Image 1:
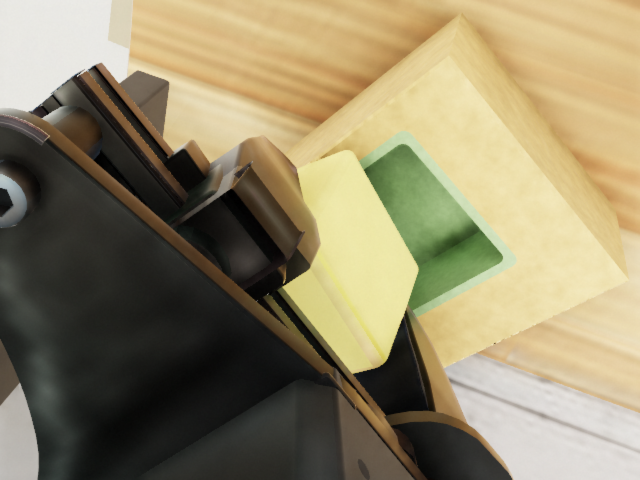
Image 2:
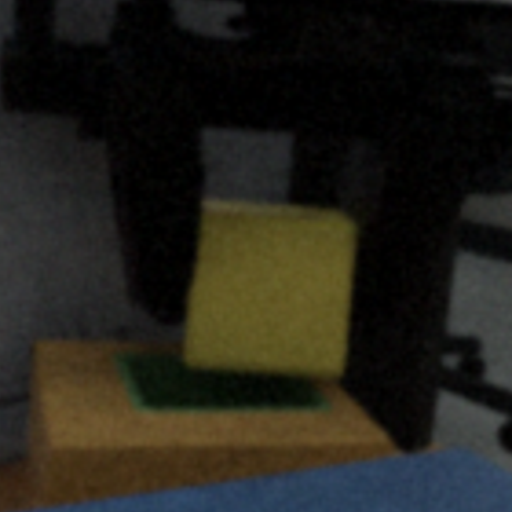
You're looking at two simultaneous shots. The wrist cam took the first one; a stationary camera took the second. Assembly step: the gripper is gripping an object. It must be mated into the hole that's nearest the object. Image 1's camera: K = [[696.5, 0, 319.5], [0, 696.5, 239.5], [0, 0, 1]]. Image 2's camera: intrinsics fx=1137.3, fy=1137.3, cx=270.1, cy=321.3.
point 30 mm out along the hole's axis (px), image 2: [229, 224]
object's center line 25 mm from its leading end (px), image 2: [271, 234]
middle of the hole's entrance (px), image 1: [395, 240]
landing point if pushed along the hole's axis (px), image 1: [330, 224]
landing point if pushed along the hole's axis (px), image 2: [261, 366]
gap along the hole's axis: 1.5 mm
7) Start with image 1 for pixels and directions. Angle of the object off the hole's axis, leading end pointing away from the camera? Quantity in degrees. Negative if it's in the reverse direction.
-4
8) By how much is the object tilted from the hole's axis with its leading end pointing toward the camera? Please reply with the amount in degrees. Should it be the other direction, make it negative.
4
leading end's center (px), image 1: [328, 228]
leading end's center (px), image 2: [261, 359]
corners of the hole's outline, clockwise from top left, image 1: [290, 221], [404, 140], [506, 259], [388, 323]
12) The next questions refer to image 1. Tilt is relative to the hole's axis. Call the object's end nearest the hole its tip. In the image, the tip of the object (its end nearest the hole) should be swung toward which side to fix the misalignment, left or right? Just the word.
left
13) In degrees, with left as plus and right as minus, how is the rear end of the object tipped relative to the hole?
+3°
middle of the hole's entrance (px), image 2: [217, 380]
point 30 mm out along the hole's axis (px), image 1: [367, 333]
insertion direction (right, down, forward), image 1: [0.25, -0.53, 0.81]
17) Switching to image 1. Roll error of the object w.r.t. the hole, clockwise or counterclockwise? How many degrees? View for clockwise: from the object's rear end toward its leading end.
clockwise, 13°
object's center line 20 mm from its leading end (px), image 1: [296, 287]
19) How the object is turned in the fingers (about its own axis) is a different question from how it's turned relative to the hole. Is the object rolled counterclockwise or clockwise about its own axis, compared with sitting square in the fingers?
clockwise
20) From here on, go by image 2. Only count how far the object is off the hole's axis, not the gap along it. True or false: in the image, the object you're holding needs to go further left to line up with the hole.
True
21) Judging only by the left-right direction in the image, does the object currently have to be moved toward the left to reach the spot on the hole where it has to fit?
Yes
